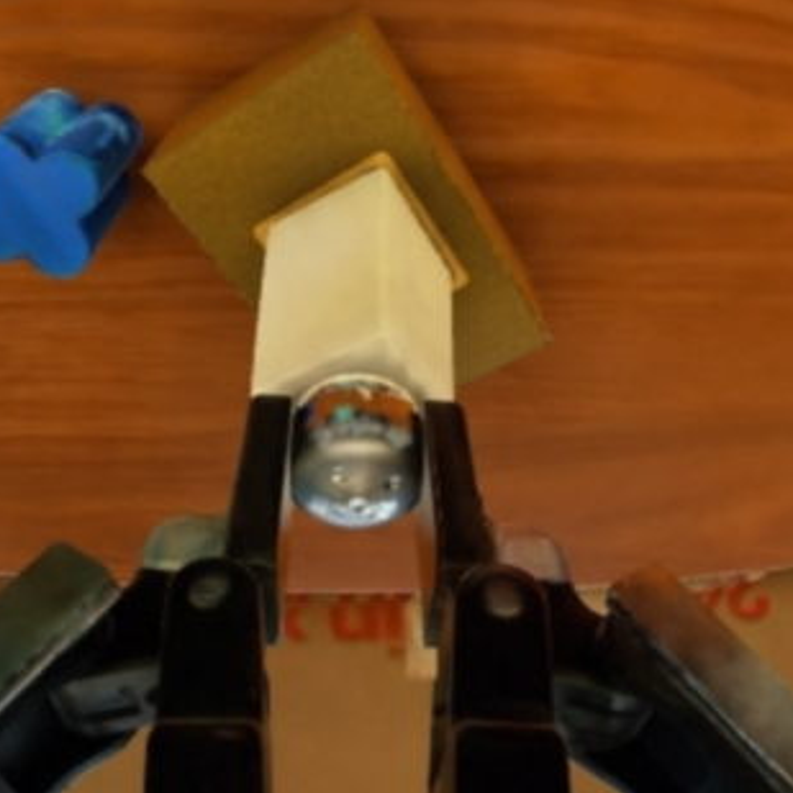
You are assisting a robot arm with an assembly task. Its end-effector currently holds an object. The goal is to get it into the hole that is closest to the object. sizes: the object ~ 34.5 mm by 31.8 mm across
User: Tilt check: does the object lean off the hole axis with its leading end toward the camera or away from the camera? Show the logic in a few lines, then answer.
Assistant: If it were straight, the object would be seen about 27° from end-on
It's seen about 31° from end-on
Its rear end leans 31 - 27 = 4° away from the camera, so its leading end points toward the camera
Final answer: toward

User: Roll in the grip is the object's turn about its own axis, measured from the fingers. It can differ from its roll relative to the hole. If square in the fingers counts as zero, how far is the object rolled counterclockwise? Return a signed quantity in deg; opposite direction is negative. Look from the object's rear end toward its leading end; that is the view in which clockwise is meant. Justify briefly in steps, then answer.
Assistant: Across its leading end, its midline runs from (305, 277) to (419, 220)
Square in the fingers, that would run from (295, 246) to (427, 253)
So it's rolled about 34° counterclockwise
Final answer: 34

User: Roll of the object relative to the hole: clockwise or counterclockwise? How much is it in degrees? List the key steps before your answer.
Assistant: Across its leading end, its midline runs from (305, 277) to (419, 220)
Matched to the hole, that would run from (307, 279) to (418, 219)
So it's rolled about 2° clockwise
Final answer: clockwise, 2 deg

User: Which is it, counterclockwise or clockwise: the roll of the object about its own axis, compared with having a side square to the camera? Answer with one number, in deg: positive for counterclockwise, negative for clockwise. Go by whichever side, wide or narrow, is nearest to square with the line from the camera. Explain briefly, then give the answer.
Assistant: Across its leading end, its midline runs from (305, 277) to (419, 220)
Square to the camera, that would run from (295, 248) to (427, 251)
So it's rolled about 32° counterclockwise
Final answer: 32

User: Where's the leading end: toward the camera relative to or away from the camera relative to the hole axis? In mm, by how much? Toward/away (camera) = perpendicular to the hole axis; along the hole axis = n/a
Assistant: toward, 2.8 mm

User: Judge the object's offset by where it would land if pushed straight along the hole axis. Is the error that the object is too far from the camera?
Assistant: No

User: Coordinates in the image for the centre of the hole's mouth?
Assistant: (362, 255)

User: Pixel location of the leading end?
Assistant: (361, 249)

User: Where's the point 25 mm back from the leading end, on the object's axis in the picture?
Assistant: (360, 310)

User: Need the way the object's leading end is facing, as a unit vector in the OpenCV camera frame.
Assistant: [-0.02, -0.61, 0.79]

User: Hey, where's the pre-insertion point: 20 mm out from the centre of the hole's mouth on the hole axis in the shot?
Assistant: (361, 297)

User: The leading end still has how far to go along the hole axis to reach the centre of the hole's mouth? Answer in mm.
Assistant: 2.2 mm

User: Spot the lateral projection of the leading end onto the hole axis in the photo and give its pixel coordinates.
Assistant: (362, 260)

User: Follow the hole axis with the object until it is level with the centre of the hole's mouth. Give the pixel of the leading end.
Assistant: (361, 245)
